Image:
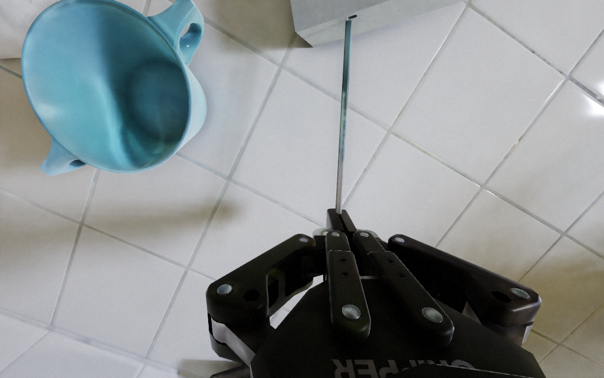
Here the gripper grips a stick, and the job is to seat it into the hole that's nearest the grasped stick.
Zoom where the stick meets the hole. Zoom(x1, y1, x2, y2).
zoom(280, 0, 380, 100)
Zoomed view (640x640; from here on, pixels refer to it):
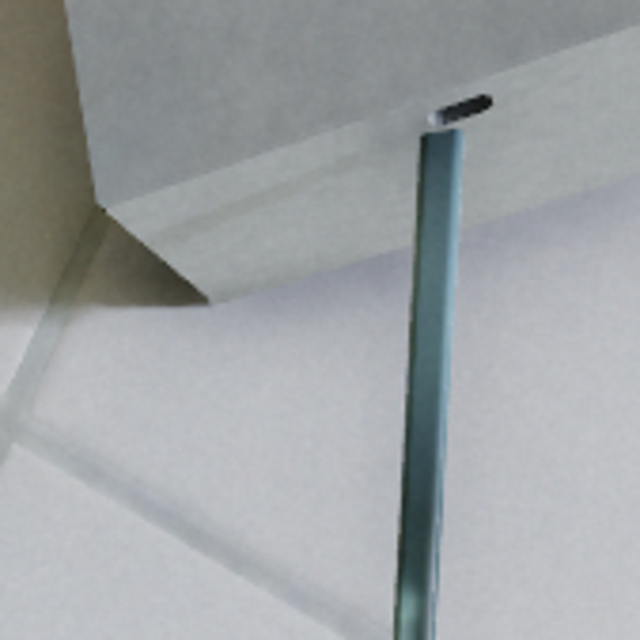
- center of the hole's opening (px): (460, 110)
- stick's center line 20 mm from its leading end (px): (430, 351)
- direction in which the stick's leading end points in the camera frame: [0.03, -0.99, -0.12]
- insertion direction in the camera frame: [-0.17, -0.95, -0.28]
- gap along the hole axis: 1.3 mm
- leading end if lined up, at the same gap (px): (462, 126)
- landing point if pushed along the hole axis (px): (440, 123)
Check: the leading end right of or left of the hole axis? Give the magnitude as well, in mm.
2.0 mm left
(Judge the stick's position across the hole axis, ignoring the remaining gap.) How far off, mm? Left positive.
2.0 mm
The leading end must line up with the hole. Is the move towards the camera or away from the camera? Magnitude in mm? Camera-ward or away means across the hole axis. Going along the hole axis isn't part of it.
1.7 mm towards
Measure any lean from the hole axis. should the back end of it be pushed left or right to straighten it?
right
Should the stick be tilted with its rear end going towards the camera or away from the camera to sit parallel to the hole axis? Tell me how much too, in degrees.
11.9° away
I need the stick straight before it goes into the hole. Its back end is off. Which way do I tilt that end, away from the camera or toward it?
Away from the camera.
